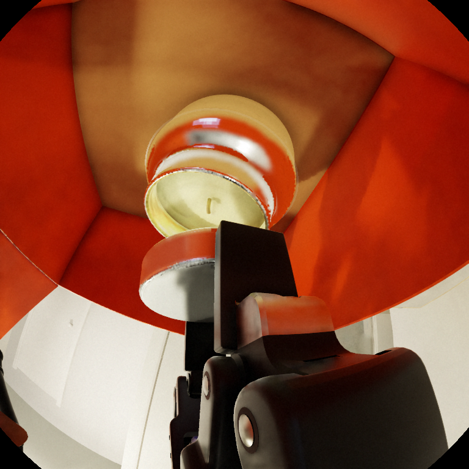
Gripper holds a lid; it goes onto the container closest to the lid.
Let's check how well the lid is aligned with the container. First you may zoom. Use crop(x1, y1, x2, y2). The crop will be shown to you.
crop(80, 110, 340, 370)
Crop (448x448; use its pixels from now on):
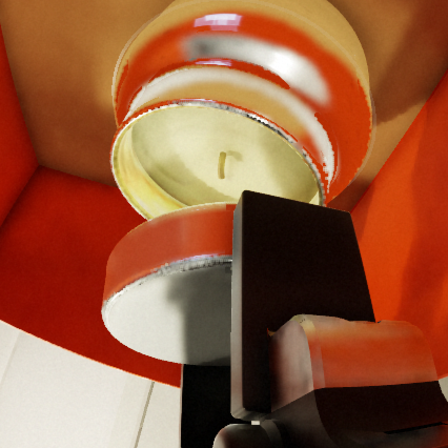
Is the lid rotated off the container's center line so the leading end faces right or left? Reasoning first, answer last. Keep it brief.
Leading end at [230, 282]
10 mm back along its center line: [232, 317]
If it were straight, that would be at [221, 317]
The difference has a component of 10.5 px right
At about 4.04 px/mm, that's 10.5 / 4.04 = 2.6 mm
Its rear end leans asin(2.6 / 10) = 15° that way, so its leading end points left
Answer: left
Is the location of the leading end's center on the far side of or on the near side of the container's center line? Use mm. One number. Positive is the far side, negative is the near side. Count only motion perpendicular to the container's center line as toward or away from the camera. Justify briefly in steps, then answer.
Leading end at [230, 282], container at [212, 195]
Gap along the axis ≈ 16.8 mm
Pushed straight on, it lands at [243, 230]
Its miss has a component of 24.8 px to the far side
Scale that way ≈ 2.13 px/mm
Offset = 24.8 / 2.13 = 11.6 mm
Answer: 11.6
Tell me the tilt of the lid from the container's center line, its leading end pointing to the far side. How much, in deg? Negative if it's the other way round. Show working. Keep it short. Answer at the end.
Leading end at [230, 282]
10 mm back along its center line: [232, 317]
If it were straight, that would be at [221, 317]
The difference has a component of 1.5 px to the near side
At about 1.34 px/mm, that's 1.5 / 1.34 = 1.1 mm
Its rear end leans asin(1.1 / 10) = 6° that way, so its leading end points to the far side
Answer: 6
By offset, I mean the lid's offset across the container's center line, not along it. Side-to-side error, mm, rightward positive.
10.8 mm
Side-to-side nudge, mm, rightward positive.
-10.8 mm
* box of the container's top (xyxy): [109, 99, 326, 256]
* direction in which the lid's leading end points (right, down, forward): [-0.11, -0.76, 0.64]
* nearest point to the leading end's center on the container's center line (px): [193, 250]
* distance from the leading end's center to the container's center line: 15.9 mm
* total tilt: 16°
